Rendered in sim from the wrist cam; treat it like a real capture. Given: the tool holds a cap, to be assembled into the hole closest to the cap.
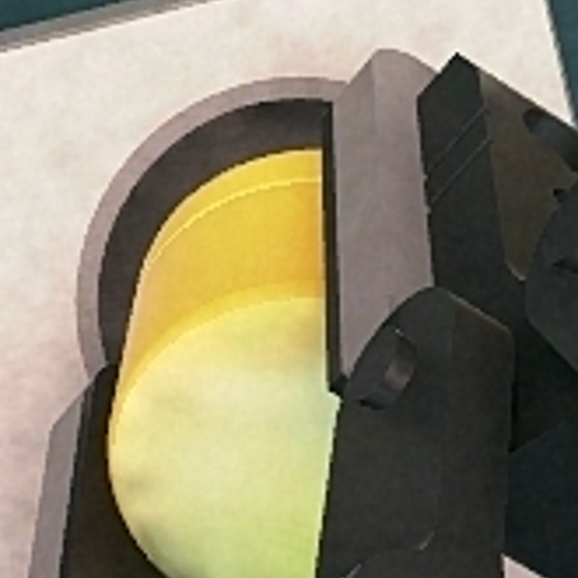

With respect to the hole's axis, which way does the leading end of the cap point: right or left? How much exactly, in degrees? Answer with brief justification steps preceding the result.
Leading end at [333, 320]
20 mm back along its center line: [314, 471]
If it were straight, that would be at [389, 364]
The difference has a component of 67.5 px left
At about 13.4 px/mm, that's 67.5 / 13.4 = 5.0 mm
Its tail end leans asin(5.0 / 20) = 14° that way, so its leading end points right
=> right, 14°
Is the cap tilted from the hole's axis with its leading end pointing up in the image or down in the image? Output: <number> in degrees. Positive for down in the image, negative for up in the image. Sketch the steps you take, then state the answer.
Leading end at [333, 320]
20 mm back along its center line: [314, 471]
If it were straight, that would be at [389, 364]
The difference has a component of 110.9 px down in the image
At about 13.67 px/mm, that's 110.9 / 13.67 = 8.1 mm
Its tail end leans asin(8.1 / 20) = 24° that way, so its leading end points up in the image
=> -24
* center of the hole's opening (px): [296, 297]
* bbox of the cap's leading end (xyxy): [137, 147, 531, 481]
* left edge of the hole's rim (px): [97, 303]
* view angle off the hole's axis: 14°
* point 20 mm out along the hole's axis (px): [343, 335]
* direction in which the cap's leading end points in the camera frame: [0.09, -0.41, 0.91]
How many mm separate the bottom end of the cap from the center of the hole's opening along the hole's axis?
Can't tell exactly from nearly end-on: roughly 3 to 25 mm. A look from the side would help.
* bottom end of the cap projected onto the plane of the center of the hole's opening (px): [294, 290]
